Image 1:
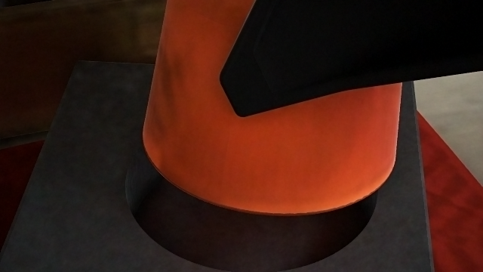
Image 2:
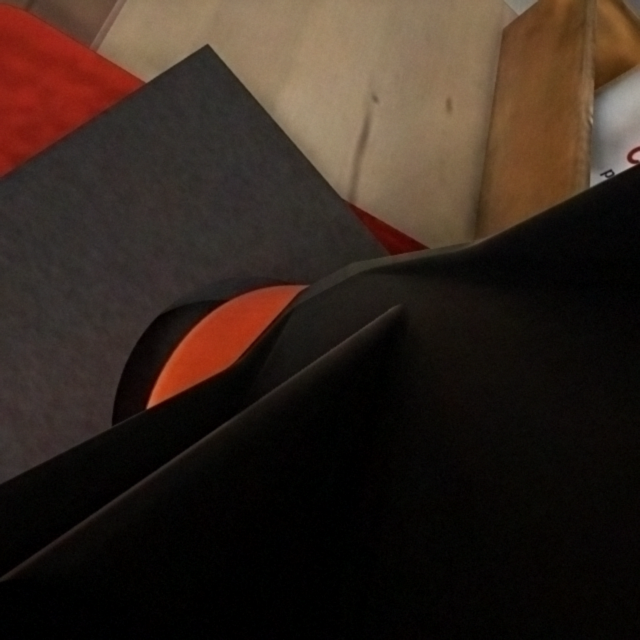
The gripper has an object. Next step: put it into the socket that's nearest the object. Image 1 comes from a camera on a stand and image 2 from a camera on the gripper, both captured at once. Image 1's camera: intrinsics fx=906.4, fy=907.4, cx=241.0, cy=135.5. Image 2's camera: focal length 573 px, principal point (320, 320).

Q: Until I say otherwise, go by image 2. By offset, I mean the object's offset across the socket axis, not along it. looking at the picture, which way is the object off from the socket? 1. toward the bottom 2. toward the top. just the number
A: 1
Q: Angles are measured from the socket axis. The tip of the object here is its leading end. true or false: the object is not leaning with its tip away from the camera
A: true
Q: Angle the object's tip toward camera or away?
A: away
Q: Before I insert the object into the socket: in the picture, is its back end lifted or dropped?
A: Dropped
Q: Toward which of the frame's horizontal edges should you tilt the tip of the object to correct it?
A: Toward the bottom edge
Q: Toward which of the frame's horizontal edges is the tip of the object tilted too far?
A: Toward the top edge
